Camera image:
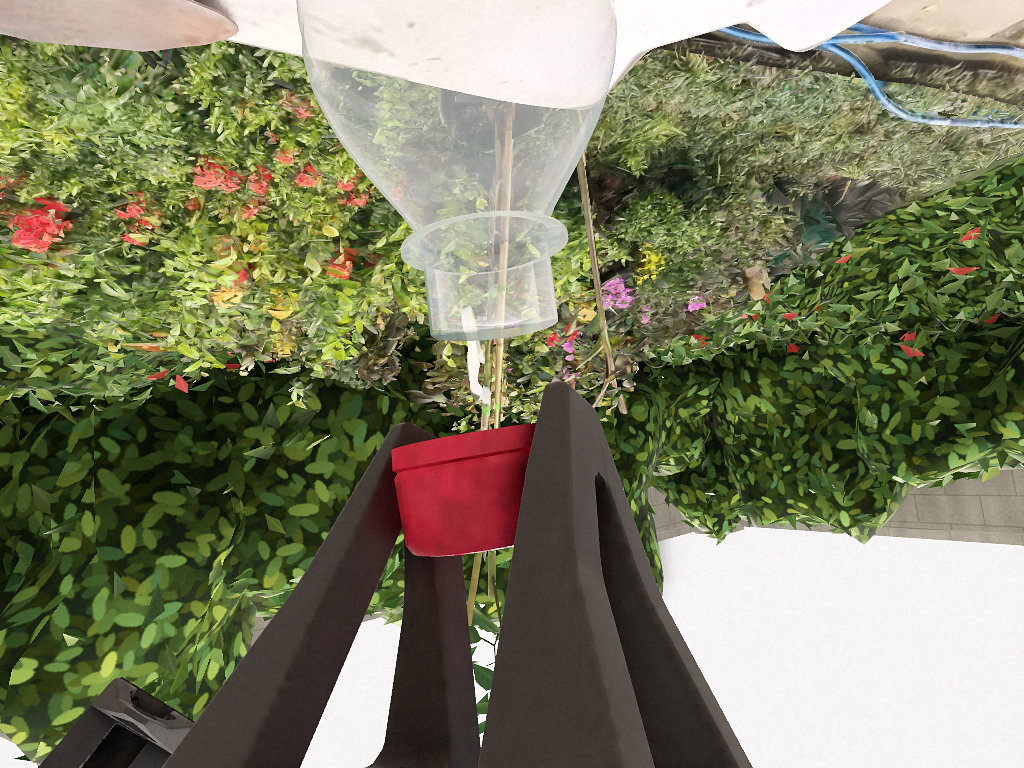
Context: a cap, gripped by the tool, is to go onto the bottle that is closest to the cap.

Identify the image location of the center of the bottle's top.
[494, 328]
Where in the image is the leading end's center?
[481, 436]
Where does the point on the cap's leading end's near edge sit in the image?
[478, 431]
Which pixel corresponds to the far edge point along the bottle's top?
[494, 339]
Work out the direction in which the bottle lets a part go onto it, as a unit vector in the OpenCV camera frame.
[-0.12, -0.99, 0.09]
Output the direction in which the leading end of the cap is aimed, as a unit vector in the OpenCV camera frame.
[-0.17, -0.98, 0.13]
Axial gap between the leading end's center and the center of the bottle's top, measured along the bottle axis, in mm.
21 mm
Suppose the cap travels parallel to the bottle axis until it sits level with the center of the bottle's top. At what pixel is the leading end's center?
[468, 322]
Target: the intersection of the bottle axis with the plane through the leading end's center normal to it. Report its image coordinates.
[506, 433]
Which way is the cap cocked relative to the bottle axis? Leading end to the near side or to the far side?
far side
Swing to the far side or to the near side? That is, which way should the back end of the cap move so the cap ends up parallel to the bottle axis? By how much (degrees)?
2.2 degrees to the far side
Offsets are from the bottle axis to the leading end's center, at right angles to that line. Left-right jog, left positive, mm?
-5 mm
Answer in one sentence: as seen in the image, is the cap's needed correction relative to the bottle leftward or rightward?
Its needed correction is rightward.
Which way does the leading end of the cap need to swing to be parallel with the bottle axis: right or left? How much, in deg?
2.7 degrees right
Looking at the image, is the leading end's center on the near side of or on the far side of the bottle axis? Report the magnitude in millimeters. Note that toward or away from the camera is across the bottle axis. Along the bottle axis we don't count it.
8 mm to the near side
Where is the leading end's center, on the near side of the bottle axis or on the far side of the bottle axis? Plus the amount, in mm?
8 mm to the near side
